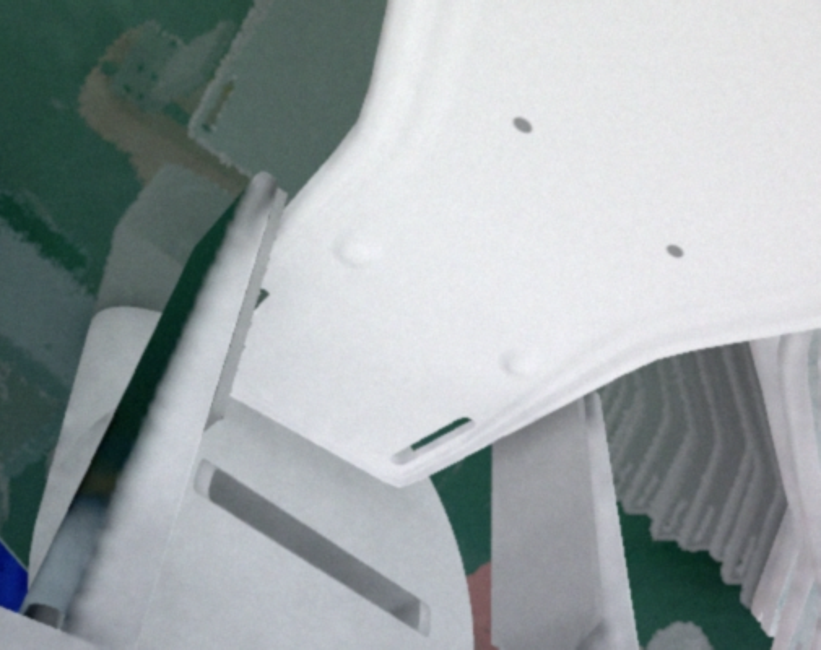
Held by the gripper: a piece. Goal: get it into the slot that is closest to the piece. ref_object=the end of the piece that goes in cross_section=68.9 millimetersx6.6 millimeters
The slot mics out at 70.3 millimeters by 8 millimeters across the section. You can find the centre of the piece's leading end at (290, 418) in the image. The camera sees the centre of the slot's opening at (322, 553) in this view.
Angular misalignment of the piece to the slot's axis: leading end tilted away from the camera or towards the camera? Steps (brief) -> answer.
If it were straight, the piece would be seen about 50° from end-on
It's seen about 45° from end-on
Its tail end leans 50 - 45 = 5° towards the camera, so its leading end points away from the camera
So: Away

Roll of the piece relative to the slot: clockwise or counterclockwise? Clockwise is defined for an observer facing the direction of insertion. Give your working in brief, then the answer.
Across its leading end, its midline runs from (170, 350) to (397, 479)
Matched to the slot, that would run from (171, 347) to (396, 482)
So it's rolled about 2° counterclockwise
So: Counterclockwise

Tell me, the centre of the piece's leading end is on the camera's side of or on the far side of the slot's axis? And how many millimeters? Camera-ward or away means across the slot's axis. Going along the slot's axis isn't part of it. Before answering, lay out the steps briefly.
Leading end at (290, 418), slot at (322, 553)
Gap along the axis ≈ 15.4 mm
Pushed straight in, it lands at (247, 443)
Its miss has a component of 21.9 px towards the camera
Scale that way ≈ 2.86 px/mm
Offset = 21.9 / 2.86 = 7.7 mm
So: Camera's side, 7.7 mm

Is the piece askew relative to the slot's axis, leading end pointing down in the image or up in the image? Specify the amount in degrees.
Down, 4°

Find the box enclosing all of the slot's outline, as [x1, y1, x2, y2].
[206, 466, 420, 630]

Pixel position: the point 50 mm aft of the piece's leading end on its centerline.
(443, 305)

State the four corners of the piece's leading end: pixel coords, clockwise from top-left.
(174, 339), (397, 467), (396, 490), (166, 362)

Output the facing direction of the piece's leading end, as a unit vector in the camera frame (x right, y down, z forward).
[-0.58, 0.50, 0.64]

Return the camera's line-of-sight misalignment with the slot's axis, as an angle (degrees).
48°

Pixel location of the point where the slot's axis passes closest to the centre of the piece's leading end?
(369, 534)

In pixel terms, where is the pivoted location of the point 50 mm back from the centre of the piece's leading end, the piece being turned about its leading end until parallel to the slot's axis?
(464, 319)
